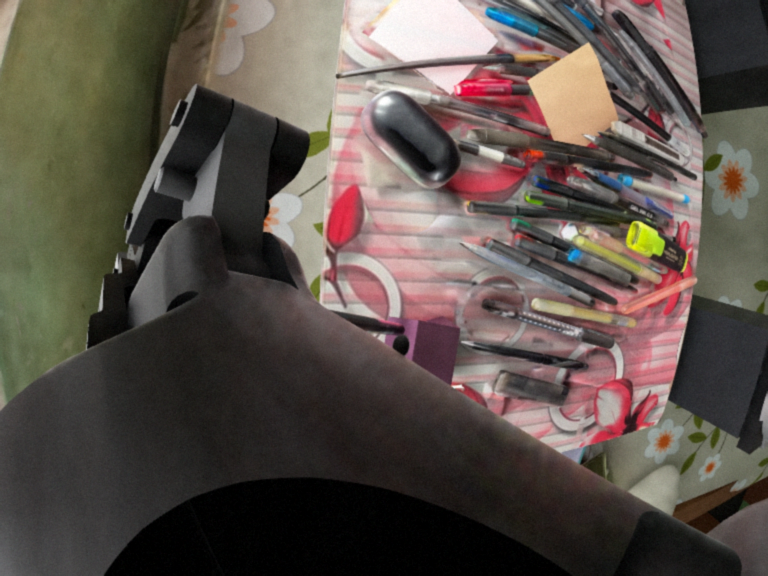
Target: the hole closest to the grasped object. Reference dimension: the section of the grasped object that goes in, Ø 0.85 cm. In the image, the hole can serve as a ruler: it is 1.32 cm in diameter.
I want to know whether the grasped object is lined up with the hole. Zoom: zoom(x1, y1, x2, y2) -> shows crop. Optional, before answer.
zoom(340, 280, 440, 380)
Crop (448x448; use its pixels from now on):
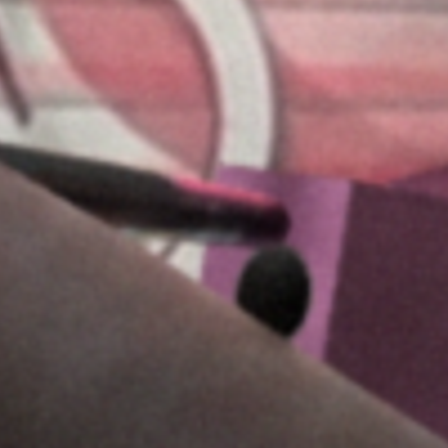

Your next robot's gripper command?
Swing the grasped object's rear end 3° nearer to the camera, pivoting on its leading end. Move the grasped object 10 mm toward the bottom of the picture. Then push it straight in.
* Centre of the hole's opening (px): [272, 295]
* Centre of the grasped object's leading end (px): [277, 225]
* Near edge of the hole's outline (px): [309, 301]
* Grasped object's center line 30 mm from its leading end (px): [105, 197]
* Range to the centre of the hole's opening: 23.2 cm
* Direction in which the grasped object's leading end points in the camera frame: [0.74, 0.19, 0.64]

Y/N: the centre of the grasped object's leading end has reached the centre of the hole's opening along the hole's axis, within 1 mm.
Yes
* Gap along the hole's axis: 1 mm
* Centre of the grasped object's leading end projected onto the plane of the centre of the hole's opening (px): [279, 225]
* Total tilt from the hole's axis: 3°
